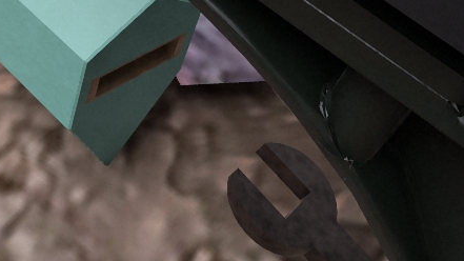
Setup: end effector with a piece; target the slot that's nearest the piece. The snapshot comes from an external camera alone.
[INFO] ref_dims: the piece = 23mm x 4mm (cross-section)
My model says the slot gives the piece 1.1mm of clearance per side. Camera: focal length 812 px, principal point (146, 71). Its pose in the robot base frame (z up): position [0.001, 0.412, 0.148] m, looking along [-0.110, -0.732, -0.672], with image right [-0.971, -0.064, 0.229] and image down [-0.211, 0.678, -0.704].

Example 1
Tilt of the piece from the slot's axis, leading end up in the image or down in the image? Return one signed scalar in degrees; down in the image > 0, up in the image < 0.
-5
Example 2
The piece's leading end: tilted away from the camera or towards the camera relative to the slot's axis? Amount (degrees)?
towards, 14°
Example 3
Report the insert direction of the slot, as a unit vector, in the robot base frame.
[0.74, -0.67, 0.00]
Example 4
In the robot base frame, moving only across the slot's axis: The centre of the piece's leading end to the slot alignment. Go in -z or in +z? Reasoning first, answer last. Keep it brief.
Move down in the image ≈ 0.6 mm, along [0.49, 0.55, -0.68]
Move away from the camera ≈ 5.8 mm, along [-0.45, -0.50, -0.74]
z: 0.6 × -0.68 + 5.8 × -0.74 = -4.7 mm
=> -z
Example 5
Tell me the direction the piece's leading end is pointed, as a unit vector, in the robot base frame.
[0.79, -0.57, 0.24]
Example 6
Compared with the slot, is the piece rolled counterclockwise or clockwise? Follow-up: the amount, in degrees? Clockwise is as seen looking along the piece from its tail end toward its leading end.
clockwise, 1°
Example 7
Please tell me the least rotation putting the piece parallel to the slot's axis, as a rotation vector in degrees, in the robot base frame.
[9, 11, -6]
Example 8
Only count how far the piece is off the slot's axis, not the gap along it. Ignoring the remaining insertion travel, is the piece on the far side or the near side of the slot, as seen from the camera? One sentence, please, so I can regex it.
It is on the near side.
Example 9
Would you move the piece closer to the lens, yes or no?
No
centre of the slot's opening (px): (138, 66)
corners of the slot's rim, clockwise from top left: (100, 77), (179, 37), (173, 56), (94, 97)
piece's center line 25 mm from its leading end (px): (334, 254)
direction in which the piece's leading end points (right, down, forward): [-0.67, -0.72, 0.17]
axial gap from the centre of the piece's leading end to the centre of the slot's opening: 34.4 mm
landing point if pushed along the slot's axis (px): (132, 57)
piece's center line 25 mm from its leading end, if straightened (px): (343, 246)
